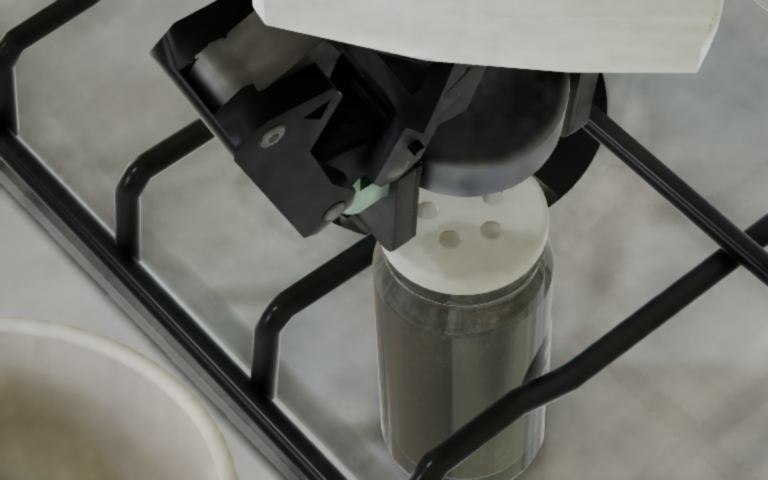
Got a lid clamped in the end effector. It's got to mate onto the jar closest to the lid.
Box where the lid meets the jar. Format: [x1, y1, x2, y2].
[190, 0, 660, 470]
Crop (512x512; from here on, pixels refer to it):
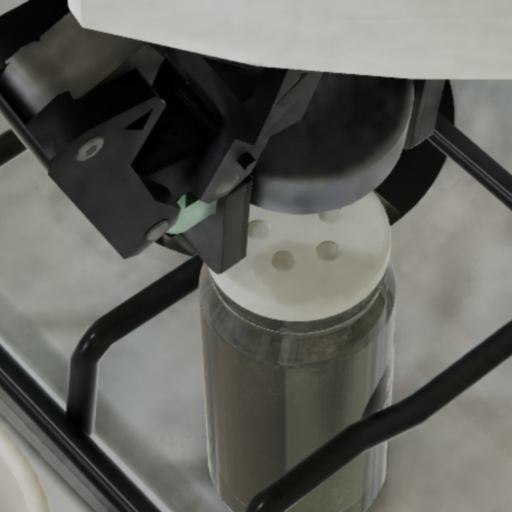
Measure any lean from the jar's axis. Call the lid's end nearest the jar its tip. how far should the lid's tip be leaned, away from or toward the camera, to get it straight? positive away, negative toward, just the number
-9°
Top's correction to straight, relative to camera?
9° away from the camera.
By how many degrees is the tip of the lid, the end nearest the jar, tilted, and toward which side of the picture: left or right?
4° to the left
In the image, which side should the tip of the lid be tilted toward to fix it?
Right
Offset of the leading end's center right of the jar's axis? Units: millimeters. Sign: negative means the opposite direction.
0
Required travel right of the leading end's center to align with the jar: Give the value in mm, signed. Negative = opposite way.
0
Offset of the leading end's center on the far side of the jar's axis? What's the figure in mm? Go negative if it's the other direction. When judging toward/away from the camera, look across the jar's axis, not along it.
0
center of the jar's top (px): (297, 230)
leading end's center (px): (297, 119)
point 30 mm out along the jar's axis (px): (296, 141)
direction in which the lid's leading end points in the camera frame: [-0.04, 0.45, 0.89]
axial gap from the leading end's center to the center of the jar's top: 37 mm
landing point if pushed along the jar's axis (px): (298, 229)
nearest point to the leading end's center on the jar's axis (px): (296, 120)
